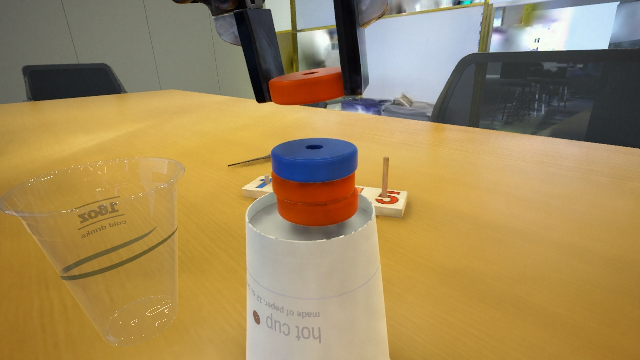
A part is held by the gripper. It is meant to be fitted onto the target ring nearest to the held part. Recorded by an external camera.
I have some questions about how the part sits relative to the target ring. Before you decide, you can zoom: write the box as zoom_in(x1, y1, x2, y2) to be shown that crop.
zoom_in(230, 30, 380, 180)
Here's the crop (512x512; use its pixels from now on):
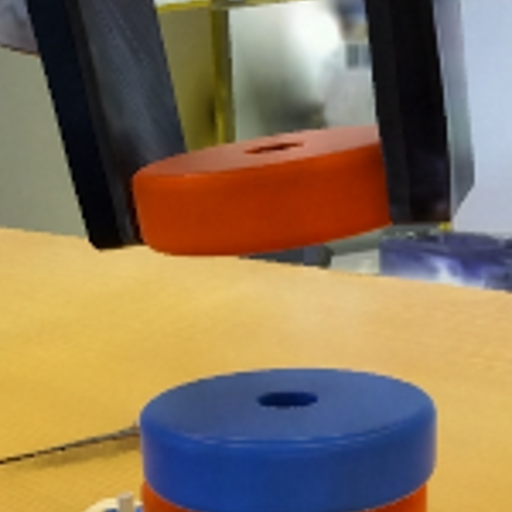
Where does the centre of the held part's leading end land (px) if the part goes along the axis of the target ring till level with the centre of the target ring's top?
(292, 373)
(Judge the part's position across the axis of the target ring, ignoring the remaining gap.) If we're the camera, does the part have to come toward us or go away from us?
toward us
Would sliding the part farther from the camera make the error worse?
Yes
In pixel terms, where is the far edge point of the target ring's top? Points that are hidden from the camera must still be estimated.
(285, 365)
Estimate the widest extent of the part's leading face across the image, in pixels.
287
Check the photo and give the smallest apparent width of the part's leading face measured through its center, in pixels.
47
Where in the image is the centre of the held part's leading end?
(286, 225)
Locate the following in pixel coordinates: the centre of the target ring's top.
(286, 398)
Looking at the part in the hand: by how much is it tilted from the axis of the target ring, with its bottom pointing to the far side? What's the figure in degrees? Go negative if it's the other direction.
3
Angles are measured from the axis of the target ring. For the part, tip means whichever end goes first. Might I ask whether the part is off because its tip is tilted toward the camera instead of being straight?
No
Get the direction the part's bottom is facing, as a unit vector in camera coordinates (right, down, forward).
[0.15, 0.91, 0.40]
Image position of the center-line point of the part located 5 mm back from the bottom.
(280, 186)
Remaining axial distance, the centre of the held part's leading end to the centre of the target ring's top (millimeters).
20 mm
